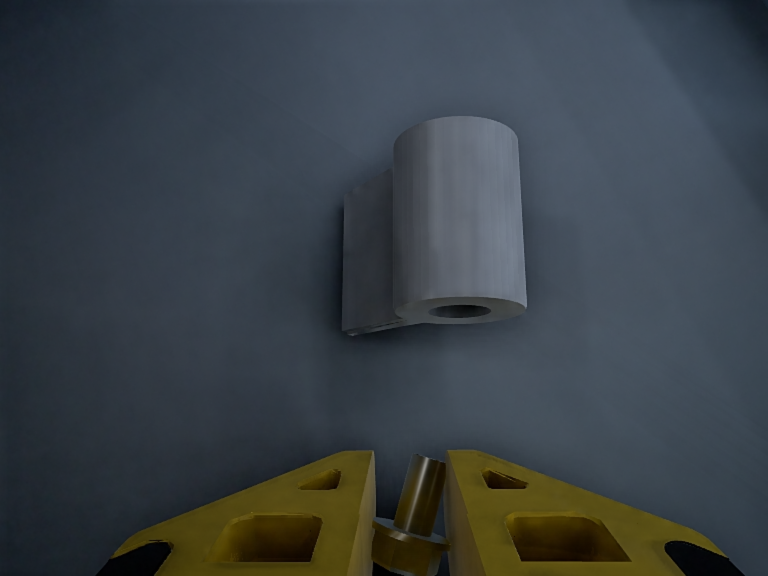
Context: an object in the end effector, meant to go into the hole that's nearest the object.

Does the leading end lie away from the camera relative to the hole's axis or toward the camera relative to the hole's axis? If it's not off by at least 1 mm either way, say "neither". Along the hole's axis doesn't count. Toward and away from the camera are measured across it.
Away
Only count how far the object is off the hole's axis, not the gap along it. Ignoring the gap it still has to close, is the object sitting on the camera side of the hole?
No
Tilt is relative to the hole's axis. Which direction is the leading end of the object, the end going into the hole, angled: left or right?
right
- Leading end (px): (430, 458)
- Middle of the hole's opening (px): (459, 311)
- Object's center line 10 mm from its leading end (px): (413, 523)
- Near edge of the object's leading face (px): (430, 458)
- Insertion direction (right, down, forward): [0.00, -0.97, 0.25]
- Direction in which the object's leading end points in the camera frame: [0.28, -0.93, 0.22]
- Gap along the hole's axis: 21.7 mm
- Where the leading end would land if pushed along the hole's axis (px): (428, 321)
